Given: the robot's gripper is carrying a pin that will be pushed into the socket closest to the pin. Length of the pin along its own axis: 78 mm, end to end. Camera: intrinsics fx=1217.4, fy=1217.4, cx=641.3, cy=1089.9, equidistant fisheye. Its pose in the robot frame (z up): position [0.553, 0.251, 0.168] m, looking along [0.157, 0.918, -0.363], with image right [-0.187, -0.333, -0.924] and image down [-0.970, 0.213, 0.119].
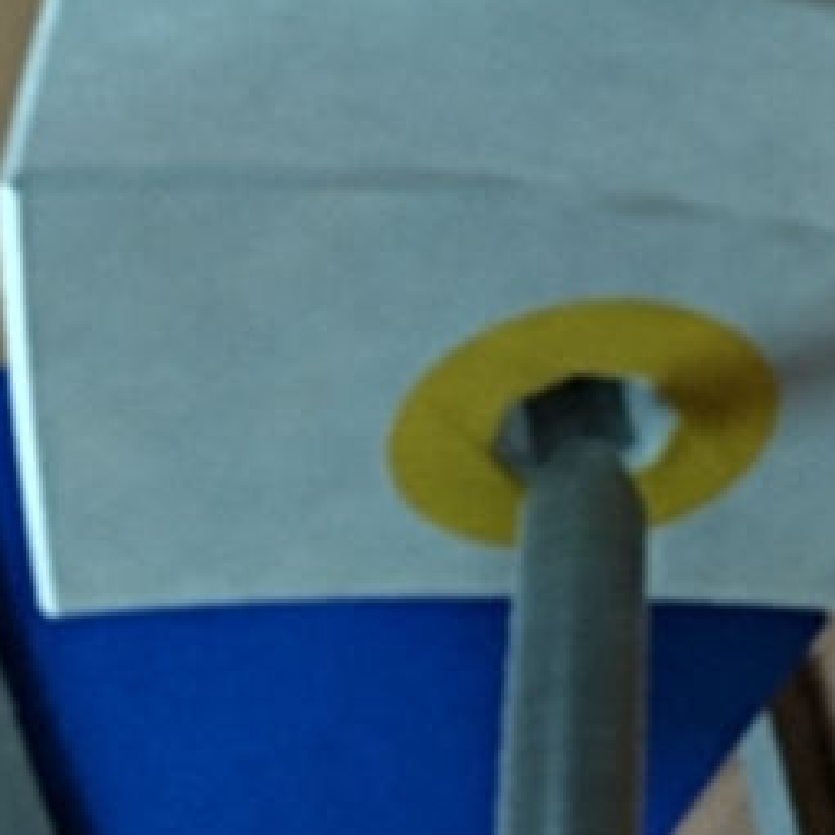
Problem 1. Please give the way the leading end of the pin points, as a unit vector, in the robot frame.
[0.98, -0.06, -0.20]

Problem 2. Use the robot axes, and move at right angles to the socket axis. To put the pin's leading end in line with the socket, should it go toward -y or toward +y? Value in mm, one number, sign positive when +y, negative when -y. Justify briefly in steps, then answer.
Move to the right ≈ 0.1 mm, along [0.00, -0.43, -0.90]
Move further from the camera ≈ 0.4 mm, along [0.00, 0.90, -0.43]
y: 0.1 × -0.43 + 0.4 × 0.9 = 0.3 mm
=> 0.3

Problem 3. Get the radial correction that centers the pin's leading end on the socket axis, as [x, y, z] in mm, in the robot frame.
[0.0, 0.3, -0.2]

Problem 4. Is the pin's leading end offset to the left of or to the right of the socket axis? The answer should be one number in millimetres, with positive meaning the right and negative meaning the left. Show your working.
Leading end at [588, 454], socket at [585, 438]
Gap along the axis ≈ 1.8 mm
Pushed straight in, it lands at [583, 435]
Its miss has a component of 0.9 px to the left
Scale that way ≈ 15.36 px/mm
Offset = 0.9 / 15.36 = 0.1 mm
=> -0.1

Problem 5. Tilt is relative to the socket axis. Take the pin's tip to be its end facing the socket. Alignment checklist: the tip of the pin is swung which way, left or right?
right

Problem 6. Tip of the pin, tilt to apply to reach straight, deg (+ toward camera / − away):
2°

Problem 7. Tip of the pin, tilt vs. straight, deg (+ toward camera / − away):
-2°

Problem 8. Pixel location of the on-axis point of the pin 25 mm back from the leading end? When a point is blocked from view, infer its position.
[571, 799]

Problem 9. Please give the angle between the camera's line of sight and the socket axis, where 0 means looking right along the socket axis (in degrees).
50 deg

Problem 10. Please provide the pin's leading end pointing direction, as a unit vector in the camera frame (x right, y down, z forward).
[0.02, -0.98, 0.17]

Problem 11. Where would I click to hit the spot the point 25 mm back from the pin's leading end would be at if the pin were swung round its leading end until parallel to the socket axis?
[663, 794]

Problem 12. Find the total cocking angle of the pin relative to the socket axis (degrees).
12 deg
